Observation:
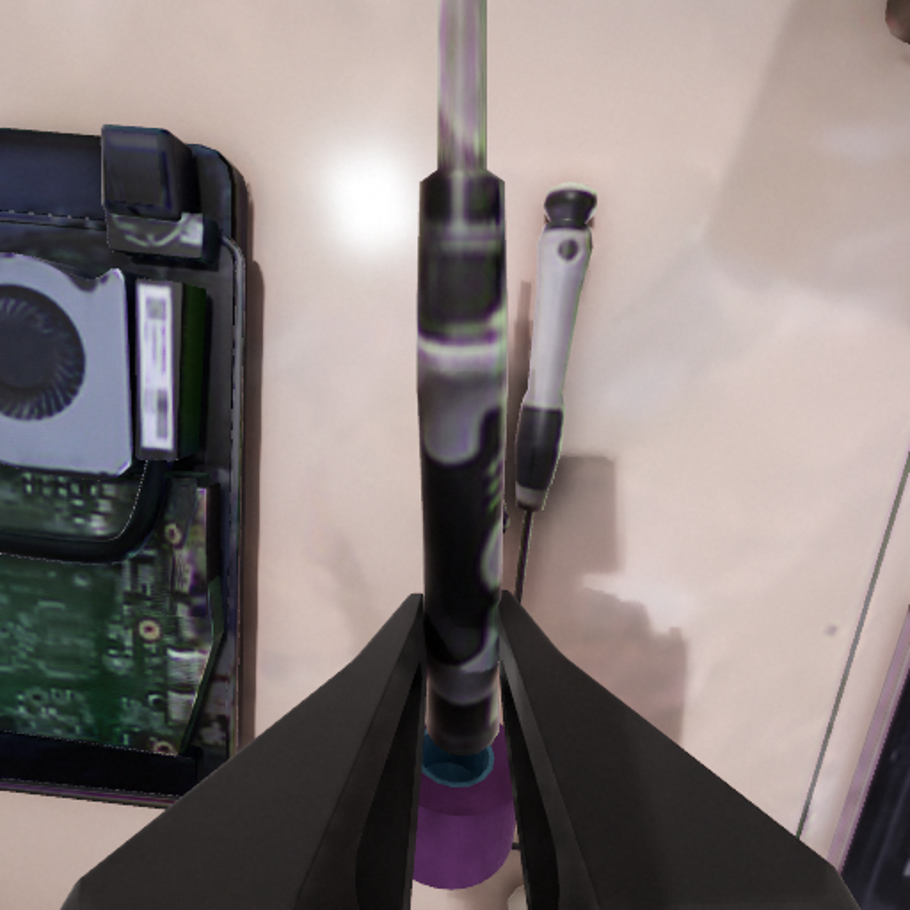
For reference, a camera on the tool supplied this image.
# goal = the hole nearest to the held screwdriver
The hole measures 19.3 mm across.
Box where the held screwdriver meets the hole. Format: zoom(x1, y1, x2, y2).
zoom(200, 440, 670, 910)
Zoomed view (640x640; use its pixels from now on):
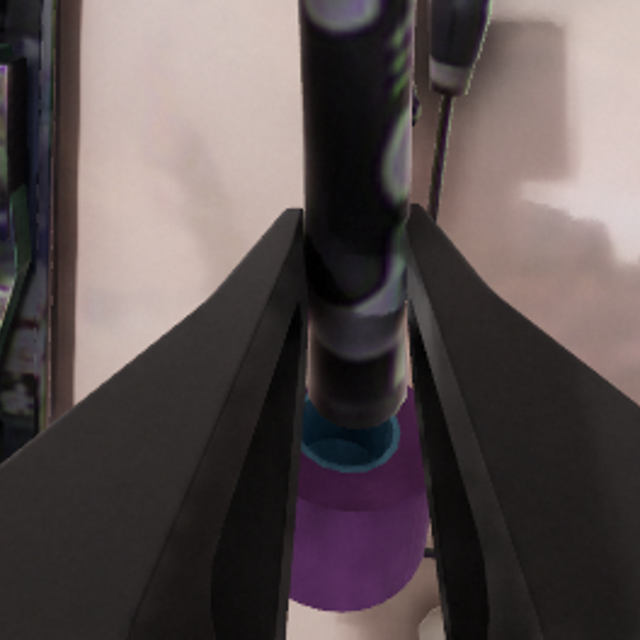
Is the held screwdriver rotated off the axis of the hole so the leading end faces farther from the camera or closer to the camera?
Farther
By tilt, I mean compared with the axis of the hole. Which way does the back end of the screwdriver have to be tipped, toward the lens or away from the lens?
Away from the lens
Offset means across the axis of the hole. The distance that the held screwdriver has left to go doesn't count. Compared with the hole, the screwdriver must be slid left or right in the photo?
Left
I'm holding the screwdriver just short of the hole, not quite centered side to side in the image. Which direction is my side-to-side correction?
Leftward.
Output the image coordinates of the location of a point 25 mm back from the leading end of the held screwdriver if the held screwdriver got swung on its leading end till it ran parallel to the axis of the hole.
(374, 259)
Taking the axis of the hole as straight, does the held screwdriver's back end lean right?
No
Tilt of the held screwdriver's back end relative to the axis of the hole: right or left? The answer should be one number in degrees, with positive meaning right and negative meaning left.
-5
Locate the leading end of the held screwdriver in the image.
(357, 383)
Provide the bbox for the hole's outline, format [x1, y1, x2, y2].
[297, 389, 392, 466]
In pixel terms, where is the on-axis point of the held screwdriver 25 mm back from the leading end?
(357, 286)
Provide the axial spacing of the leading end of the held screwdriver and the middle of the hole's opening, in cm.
1.69
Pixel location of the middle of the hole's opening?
(345, 424)
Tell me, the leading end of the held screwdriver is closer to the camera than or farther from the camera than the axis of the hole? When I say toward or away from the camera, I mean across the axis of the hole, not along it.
Closer
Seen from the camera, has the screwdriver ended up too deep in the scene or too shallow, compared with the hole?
Too shallow
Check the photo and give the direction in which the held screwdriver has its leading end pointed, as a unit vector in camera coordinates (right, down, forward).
[0.01, 0.89, 0.45]
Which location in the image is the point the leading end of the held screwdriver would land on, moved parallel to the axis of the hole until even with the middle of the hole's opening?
(347, 462)
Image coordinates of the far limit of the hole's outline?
(350, 389)
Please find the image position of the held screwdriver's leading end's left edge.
(308, 377)
